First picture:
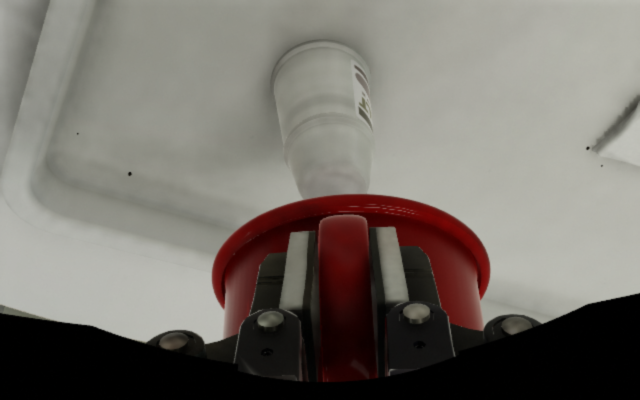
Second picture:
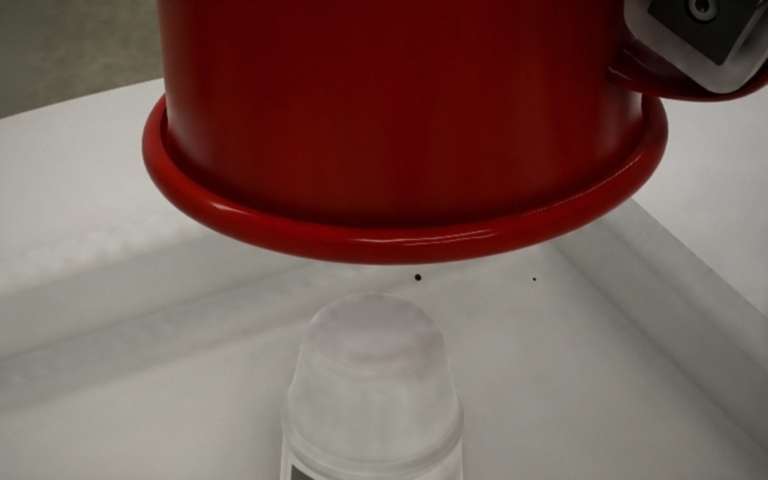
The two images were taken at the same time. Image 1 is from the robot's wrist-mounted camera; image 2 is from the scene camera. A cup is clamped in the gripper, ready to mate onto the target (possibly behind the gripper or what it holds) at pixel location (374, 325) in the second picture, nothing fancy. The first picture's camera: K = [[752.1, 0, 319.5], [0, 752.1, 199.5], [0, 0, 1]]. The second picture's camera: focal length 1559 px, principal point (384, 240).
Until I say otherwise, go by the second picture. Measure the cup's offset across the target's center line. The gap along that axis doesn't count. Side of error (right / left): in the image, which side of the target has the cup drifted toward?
Right

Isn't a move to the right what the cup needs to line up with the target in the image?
No

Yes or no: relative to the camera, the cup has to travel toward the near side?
No

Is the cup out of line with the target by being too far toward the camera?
Yes

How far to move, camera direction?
4.2 mm away from the camera.

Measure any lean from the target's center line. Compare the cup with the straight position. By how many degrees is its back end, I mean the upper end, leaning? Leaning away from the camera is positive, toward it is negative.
+6.1°

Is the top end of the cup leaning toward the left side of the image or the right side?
Left side

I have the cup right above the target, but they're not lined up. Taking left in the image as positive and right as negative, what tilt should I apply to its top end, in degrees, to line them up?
-3.7°
